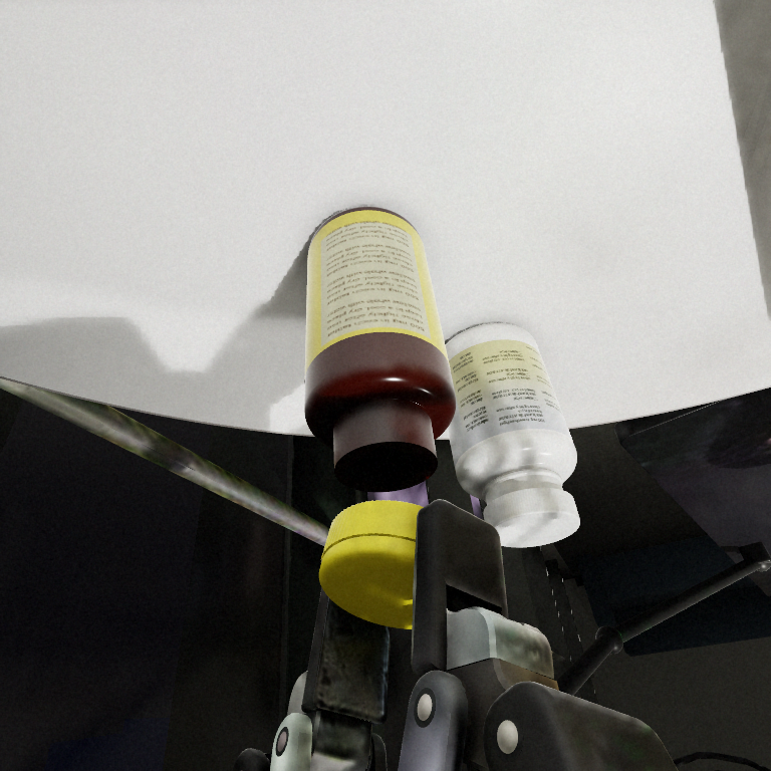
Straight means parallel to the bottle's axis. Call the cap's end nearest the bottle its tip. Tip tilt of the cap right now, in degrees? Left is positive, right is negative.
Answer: -14°
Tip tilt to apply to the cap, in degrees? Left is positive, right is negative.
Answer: +14°
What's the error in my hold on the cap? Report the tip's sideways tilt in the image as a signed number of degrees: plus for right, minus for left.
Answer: 14°
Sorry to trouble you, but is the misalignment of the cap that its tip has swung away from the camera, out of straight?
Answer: Yes
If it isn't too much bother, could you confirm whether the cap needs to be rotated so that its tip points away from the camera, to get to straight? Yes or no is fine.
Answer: No
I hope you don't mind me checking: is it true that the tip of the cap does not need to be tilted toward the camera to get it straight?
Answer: No
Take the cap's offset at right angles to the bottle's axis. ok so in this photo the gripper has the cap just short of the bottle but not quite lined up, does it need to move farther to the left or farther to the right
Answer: farther to the left
